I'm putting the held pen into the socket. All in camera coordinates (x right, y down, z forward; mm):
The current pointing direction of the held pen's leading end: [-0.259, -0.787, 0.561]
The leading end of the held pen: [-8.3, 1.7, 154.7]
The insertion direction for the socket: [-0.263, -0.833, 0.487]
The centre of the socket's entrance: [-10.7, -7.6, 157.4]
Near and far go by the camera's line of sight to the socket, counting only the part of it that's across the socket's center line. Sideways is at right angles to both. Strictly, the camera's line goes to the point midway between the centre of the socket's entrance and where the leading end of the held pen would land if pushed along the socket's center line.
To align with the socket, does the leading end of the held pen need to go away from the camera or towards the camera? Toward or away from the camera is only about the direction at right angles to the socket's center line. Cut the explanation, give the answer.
Towards
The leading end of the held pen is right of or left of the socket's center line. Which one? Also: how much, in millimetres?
Left, 0.4 mm
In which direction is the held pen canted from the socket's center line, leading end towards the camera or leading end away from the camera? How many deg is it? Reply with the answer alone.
Away, 5 degrees
